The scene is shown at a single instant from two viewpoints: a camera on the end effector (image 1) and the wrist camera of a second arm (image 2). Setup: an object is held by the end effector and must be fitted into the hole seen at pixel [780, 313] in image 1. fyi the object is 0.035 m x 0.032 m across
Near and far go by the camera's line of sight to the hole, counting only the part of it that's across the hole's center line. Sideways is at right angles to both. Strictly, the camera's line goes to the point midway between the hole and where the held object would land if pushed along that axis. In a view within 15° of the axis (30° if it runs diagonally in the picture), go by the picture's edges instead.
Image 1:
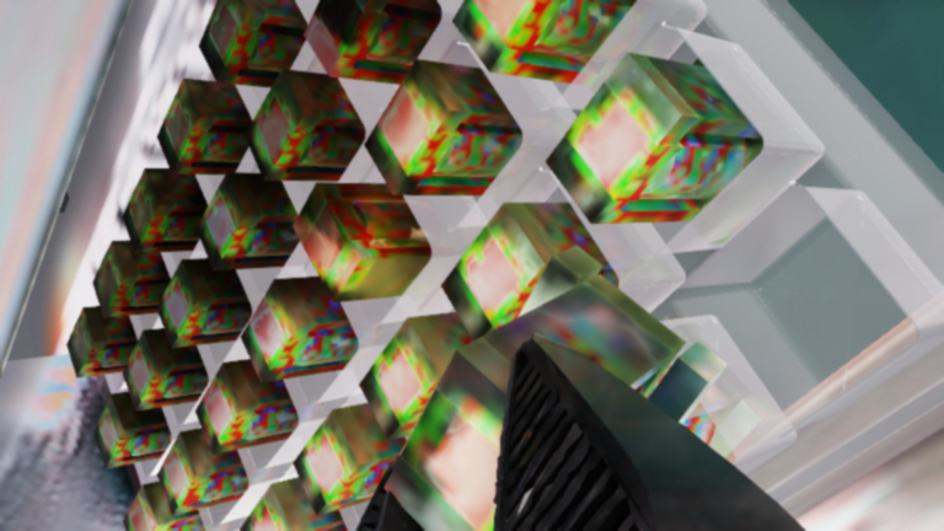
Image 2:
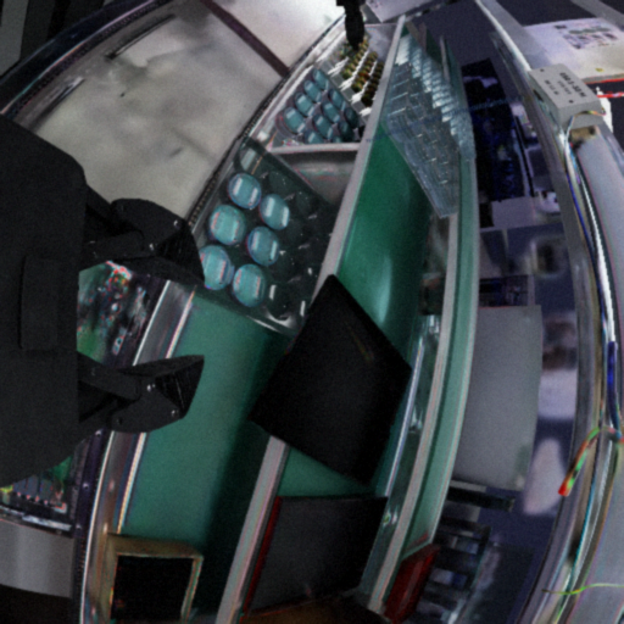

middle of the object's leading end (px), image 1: (620, 355)
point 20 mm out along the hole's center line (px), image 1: (729, 323)
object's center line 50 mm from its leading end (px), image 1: (470, 461)
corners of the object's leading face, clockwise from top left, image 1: (590, 257), (719, 360), (650, 452), (534, 352)
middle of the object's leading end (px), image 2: (346, 56)
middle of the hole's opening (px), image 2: (333, 62)
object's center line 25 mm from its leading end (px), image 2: (352, 50)
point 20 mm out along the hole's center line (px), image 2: (340, 58)
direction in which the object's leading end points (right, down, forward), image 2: [-0.55, 0.14, 0.82]
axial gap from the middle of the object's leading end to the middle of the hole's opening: 31.8 mm
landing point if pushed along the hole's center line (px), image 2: (336, 61)
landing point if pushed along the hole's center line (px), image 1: (708, 338)
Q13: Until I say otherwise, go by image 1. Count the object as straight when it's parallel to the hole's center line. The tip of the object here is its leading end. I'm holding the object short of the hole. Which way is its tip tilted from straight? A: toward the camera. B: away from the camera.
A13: B
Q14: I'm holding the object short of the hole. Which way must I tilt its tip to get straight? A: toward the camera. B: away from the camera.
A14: A
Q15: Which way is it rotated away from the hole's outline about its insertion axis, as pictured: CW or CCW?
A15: CCW
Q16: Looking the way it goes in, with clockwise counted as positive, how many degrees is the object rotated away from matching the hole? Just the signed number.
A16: -12
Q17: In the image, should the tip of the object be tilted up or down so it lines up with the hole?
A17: down
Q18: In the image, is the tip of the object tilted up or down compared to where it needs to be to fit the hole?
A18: up
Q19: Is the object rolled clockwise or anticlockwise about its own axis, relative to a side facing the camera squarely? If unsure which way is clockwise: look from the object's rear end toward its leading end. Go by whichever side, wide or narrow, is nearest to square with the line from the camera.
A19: anticlockwise
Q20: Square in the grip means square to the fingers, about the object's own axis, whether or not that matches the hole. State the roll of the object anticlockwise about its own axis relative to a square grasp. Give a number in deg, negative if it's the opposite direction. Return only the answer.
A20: 14
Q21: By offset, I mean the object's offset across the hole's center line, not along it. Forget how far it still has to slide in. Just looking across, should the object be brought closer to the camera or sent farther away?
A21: closer
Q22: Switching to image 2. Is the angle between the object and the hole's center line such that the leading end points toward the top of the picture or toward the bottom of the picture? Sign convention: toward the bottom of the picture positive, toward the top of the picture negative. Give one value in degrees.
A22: 14
